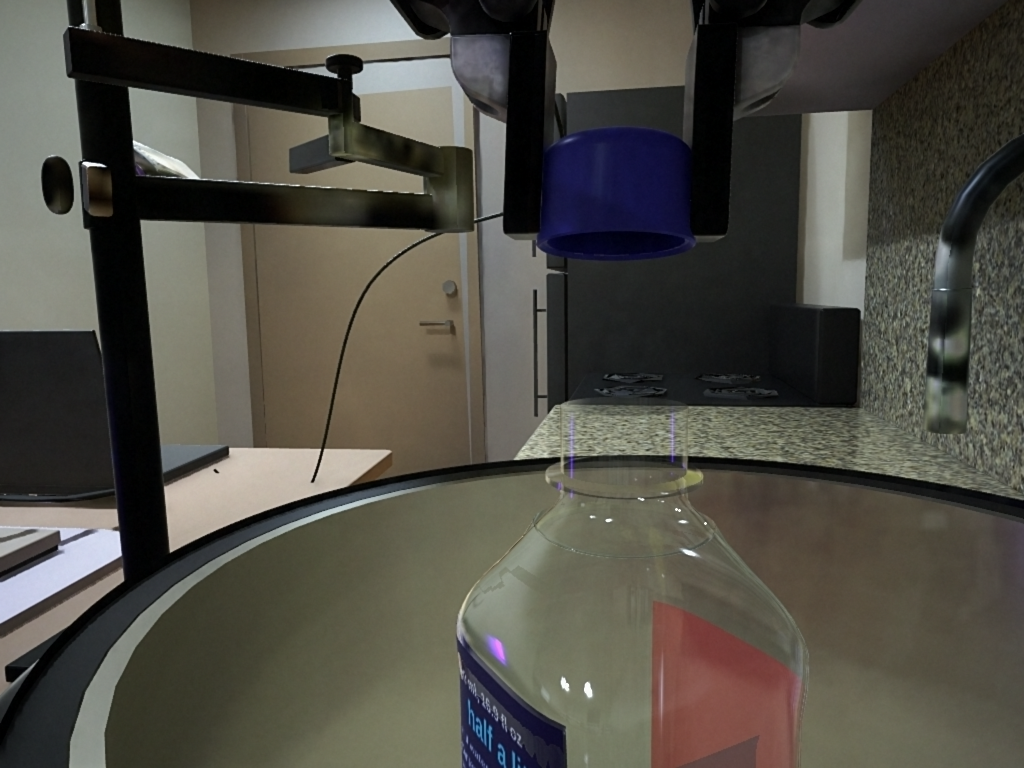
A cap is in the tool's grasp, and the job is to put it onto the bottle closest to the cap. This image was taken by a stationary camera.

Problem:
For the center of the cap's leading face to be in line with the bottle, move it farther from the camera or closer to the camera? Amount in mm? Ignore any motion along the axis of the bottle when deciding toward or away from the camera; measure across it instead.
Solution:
closer, 1.9 mm
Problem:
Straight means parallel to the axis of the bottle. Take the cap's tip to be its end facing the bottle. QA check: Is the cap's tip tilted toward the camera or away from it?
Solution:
The tip is tilted 8° toward the camera.
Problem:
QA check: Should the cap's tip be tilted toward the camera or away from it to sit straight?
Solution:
The tip should be tilted 8° away from the camera.
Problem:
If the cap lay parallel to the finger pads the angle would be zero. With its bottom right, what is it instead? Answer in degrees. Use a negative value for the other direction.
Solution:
1
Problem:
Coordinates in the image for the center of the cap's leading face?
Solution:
(615,247)
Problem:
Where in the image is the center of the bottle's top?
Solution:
(623,405)
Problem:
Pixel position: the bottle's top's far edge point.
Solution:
(623,396)
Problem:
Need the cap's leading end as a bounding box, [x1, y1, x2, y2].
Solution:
[536, 230, 695, 261]
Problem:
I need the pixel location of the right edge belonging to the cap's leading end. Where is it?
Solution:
(695,246)
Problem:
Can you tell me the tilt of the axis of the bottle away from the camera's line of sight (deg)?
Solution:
81°
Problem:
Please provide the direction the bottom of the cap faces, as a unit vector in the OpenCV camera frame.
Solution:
[-0.02, 1.00, -0.01]
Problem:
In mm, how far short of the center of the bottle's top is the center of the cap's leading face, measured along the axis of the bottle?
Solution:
31.5 mm
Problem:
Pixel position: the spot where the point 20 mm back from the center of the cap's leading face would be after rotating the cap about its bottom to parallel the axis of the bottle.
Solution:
(615,143)
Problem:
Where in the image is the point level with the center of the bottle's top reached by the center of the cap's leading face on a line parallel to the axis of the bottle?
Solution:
(614,404)
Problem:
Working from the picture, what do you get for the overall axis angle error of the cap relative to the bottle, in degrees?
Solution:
8°
